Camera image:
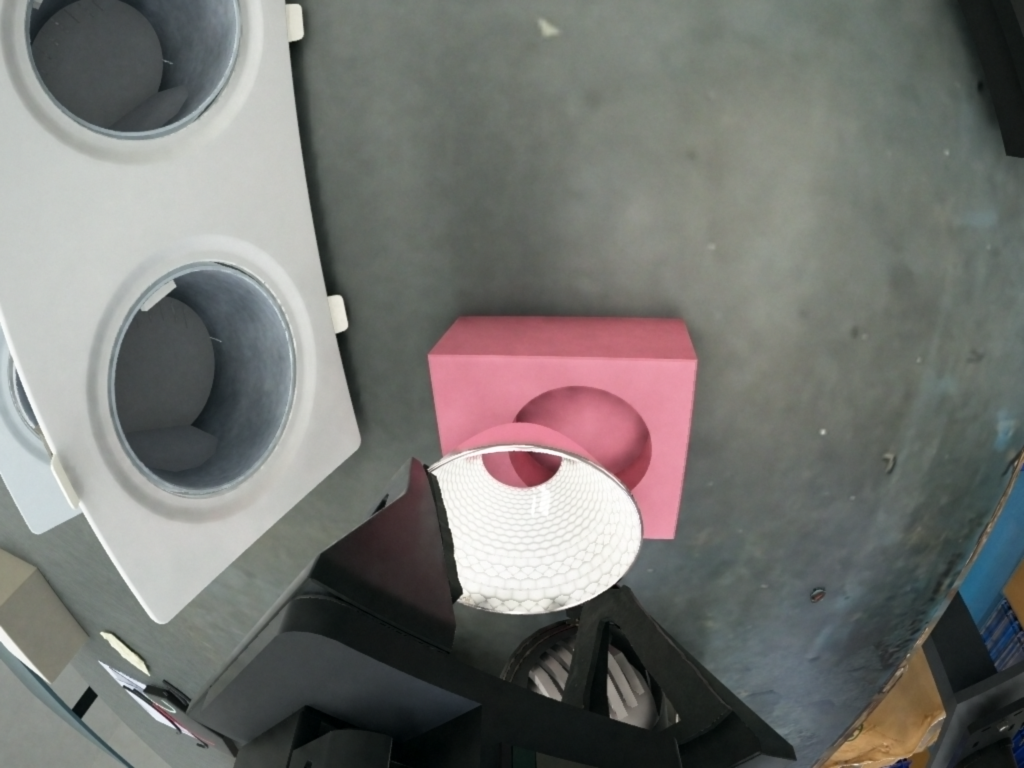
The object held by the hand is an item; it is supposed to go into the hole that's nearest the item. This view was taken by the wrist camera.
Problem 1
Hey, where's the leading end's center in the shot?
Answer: (521, 457)
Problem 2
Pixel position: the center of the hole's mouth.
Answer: (579, 451)
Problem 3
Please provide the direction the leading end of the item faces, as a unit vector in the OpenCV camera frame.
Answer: [0.04, -0.51, 0.86]
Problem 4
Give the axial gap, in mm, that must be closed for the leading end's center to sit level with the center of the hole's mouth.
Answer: 12.4 mm
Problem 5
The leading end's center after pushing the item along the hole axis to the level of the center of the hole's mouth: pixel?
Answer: (527, 439)
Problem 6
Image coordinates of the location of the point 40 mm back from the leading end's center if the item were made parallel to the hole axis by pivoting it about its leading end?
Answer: (498, 535)
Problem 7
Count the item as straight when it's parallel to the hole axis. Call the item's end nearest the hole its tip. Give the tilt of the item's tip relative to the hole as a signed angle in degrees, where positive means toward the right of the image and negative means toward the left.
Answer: -9°
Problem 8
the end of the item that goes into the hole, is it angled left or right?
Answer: left
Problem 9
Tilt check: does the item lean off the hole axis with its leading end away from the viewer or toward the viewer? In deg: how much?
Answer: toward, 3°
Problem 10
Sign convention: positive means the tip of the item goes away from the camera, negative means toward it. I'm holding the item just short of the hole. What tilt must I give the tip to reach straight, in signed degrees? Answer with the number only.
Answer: 3
